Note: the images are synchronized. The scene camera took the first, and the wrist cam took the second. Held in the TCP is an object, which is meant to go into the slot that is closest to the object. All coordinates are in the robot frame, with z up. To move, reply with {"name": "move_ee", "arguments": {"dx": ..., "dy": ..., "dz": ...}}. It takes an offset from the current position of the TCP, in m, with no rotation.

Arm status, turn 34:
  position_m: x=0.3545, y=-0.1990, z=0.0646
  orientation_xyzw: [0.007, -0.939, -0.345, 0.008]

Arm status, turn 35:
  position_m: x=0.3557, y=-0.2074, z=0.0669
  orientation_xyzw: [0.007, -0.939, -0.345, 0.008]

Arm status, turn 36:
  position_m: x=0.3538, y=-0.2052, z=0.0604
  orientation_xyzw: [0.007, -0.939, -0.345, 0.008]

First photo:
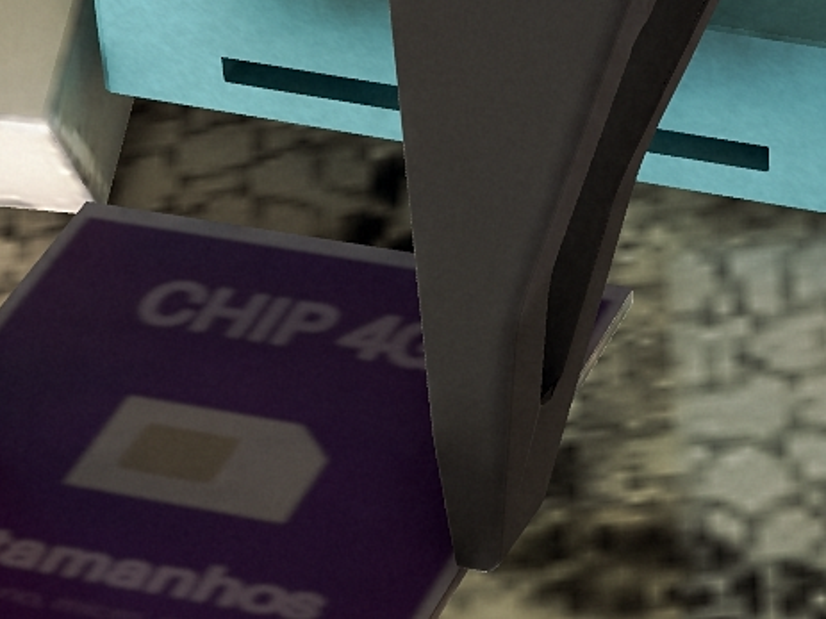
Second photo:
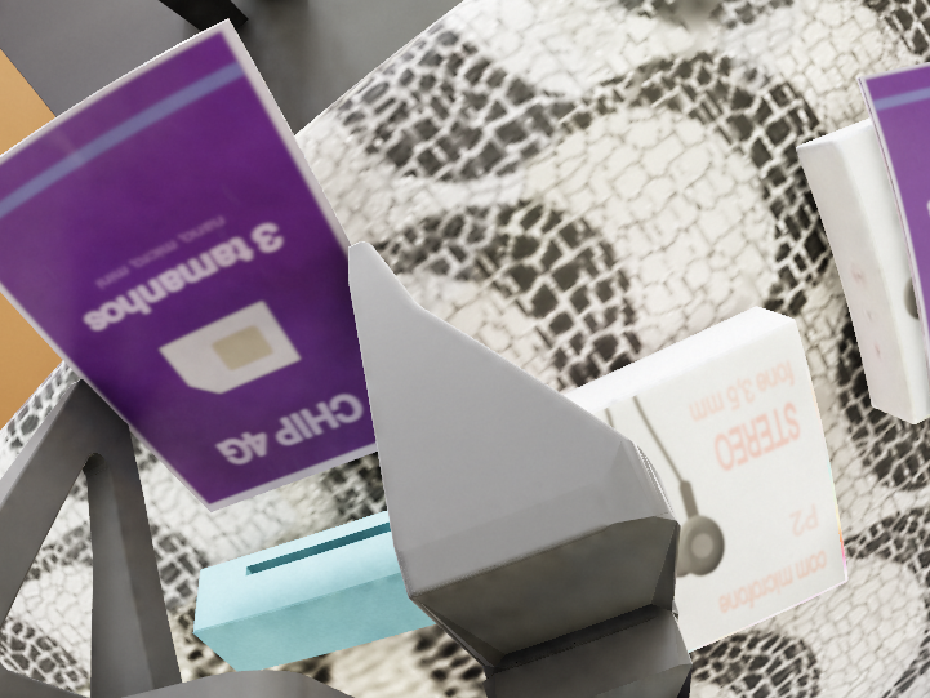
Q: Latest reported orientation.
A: [0.007, -0.939, -0.345, 0.008]

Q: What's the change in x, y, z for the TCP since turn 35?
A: x=-0.0019, y=0.0022, z=-0.0065
